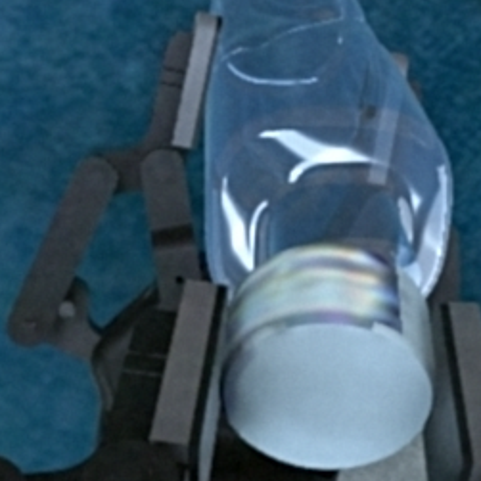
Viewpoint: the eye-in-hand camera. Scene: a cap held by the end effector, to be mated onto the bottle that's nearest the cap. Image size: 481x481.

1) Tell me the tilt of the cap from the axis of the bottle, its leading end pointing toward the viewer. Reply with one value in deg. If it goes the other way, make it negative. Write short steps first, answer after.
Leading end at (328, 325)
10 mm back along its center line: (328, 366)
If it were straight, that would be at (335, 360)
The difference has a component of 4.6 px away from the viewer
At about 4.89 px/mm, that's 4.6 / 4.89 = 0.9 mm
Its tail end leans asin(0.9 / 10) = 5° that way, so its leading end points toward the viewer
Answer: 5
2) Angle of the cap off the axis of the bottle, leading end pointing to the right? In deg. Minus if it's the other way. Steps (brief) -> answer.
Leading end at (328, 325)
10 mm back along its center line: (328, 366)
If it were straight, that would be at (335, 360)
The difference has a component of 8.6 px to the left
At about 6.32 px/mm, that's 8.6 / 6.32 = 1.4 mm
Its tail end leans asin(1.4 / 10) = 8° that way, so its leading end points to the right
Answer: 8
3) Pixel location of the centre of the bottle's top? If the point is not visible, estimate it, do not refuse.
(349, 303)
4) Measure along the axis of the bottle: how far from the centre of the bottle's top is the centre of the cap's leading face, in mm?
5.6 mm
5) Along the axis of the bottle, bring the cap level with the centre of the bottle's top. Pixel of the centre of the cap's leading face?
(325, 306)
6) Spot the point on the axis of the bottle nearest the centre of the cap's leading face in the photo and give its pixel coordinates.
(353, 322)
